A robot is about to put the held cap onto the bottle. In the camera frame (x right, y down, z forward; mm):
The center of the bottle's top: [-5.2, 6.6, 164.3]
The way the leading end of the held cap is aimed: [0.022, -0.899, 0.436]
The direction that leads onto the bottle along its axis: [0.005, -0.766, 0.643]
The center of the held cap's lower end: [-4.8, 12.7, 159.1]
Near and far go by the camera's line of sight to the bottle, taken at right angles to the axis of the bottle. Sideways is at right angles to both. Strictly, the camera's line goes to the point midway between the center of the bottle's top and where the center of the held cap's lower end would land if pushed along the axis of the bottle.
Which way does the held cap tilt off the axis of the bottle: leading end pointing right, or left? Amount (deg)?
0 degrees
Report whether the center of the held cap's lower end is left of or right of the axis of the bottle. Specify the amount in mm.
Right, 0.4 mm
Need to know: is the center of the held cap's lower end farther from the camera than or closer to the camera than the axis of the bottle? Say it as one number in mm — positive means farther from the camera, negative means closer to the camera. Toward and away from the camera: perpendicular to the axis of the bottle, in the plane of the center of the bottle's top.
0.0
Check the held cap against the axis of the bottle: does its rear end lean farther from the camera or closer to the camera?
Farther
